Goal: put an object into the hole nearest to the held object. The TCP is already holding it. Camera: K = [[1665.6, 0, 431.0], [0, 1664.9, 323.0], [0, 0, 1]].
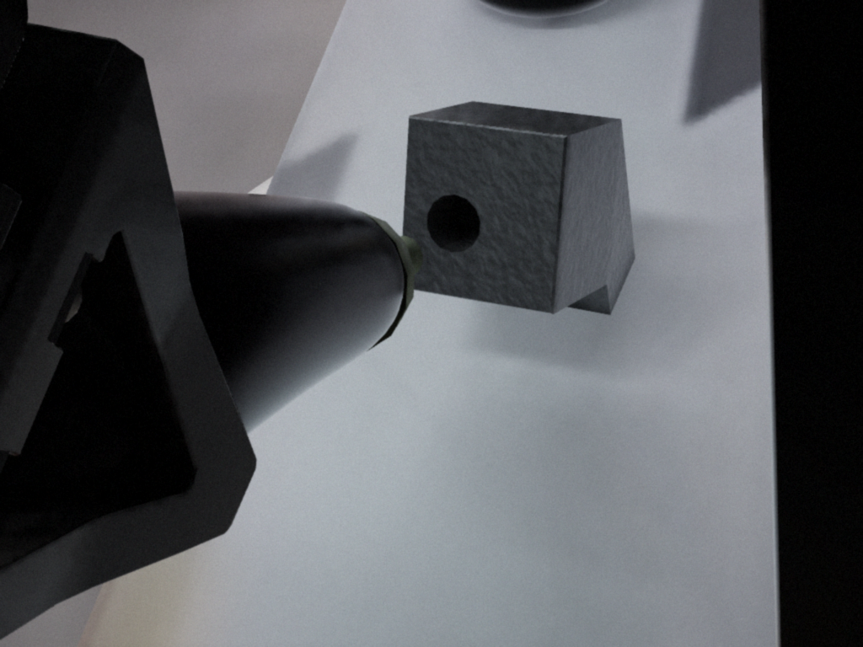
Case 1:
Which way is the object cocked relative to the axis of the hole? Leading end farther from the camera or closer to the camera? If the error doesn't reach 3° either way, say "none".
none
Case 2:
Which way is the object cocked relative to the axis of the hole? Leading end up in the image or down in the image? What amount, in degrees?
1° up
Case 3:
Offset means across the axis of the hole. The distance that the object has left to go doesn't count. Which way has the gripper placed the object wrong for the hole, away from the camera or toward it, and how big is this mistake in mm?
Away from the camera, 1 mm.
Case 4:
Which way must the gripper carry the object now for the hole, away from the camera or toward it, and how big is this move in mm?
Toward the camera, 1 mm.
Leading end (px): (404, 256)
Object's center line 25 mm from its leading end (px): (342, 282)
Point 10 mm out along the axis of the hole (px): (432, 231)
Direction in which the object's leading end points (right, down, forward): [0.45, -0.23, 0.87]
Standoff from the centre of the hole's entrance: 23 mm
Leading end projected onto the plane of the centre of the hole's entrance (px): (453, 237)
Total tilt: 1°
